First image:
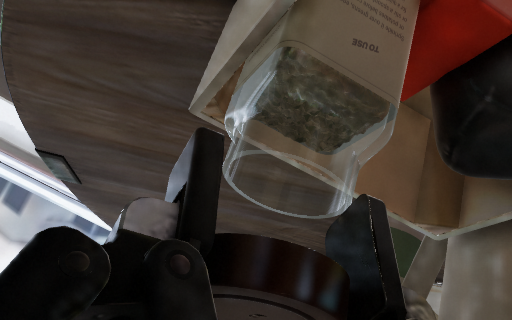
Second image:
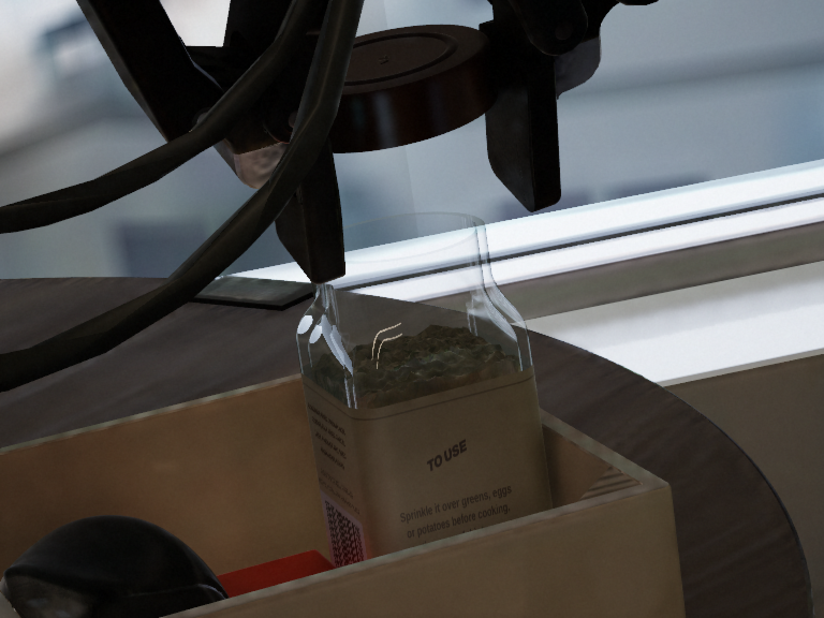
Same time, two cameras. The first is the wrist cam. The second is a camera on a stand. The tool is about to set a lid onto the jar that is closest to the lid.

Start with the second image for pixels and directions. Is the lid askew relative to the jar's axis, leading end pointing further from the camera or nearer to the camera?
Further
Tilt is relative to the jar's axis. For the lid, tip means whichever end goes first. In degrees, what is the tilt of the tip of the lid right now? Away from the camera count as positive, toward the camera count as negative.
+5°
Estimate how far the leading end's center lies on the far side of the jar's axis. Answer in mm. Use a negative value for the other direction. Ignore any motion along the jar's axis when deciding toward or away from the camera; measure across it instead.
-4.7
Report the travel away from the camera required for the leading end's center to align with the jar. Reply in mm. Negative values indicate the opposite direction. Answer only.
4.7
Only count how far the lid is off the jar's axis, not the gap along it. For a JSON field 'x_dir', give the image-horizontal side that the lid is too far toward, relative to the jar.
right
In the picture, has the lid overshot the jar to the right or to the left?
It has overshot to the right.
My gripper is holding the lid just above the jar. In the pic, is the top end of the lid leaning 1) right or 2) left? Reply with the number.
2
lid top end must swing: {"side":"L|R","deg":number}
{"side":"R","deg":4}
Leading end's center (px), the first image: [263, 269]
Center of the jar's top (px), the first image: [285, 187]
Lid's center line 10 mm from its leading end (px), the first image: [256, 307]
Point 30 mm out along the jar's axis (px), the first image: [256, 285]
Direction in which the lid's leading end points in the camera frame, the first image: [0.17, -0.85, 0.50]
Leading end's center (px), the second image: [394, 114]
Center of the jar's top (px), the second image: [395, 237]
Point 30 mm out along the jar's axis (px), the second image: [375, 99]
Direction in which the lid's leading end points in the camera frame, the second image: [0.20, 0.91, 0.36]
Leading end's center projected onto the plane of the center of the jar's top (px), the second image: [412, 240]
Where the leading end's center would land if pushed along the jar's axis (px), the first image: [290, 178]
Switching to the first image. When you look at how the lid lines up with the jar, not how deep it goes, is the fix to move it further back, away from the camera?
Yes
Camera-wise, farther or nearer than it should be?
Nearer
